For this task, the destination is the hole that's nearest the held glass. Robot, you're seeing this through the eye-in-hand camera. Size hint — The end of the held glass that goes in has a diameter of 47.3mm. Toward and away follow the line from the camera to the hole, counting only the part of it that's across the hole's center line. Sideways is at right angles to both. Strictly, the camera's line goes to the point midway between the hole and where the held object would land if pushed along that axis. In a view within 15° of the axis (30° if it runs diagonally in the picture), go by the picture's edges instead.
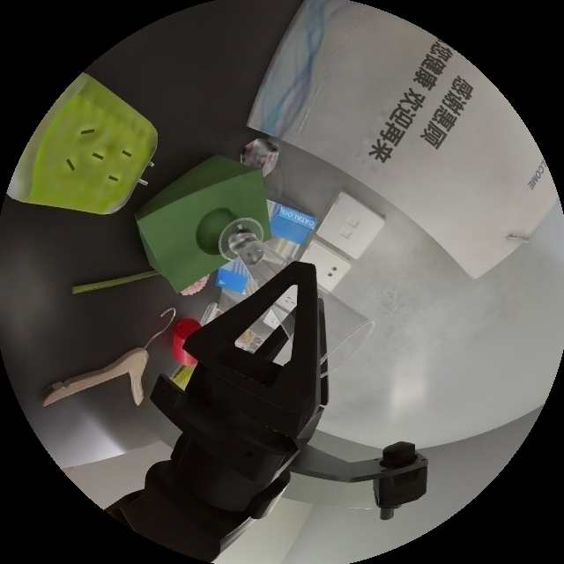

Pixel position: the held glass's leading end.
[241, 240]
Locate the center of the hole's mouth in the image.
[219, 232]
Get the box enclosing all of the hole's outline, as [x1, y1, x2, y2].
[195, 207, 240, 255]
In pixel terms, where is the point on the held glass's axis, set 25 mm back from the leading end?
[252, 252]
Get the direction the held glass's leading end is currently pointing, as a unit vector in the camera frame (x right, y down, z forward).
[-0.54, -0.58, 0.61]
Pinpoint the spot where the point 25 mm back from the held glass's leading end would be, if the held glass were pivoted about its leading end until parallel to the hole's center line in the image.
[256, 250]
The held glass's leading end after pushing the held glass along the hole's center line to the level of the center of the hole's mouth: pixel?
[232, 234]
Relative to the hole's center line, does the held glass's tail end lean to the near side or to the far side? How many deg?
4° to the near side
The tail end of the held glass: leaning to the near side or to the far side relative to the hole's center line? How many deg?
4° to the near side
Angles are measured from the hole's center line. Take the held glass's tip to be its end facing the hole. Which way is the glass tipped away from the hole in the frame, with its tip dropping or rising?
rising
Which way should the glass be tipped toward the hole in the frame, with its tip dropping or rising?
dropping
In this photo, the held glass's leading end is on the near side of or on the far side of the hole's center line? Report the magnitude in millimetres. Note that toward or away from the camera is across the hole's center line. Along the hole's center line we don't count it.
15.1 mm to the far side
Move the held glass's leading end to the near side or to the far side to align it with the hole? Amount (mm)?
15.1 mm to the near side
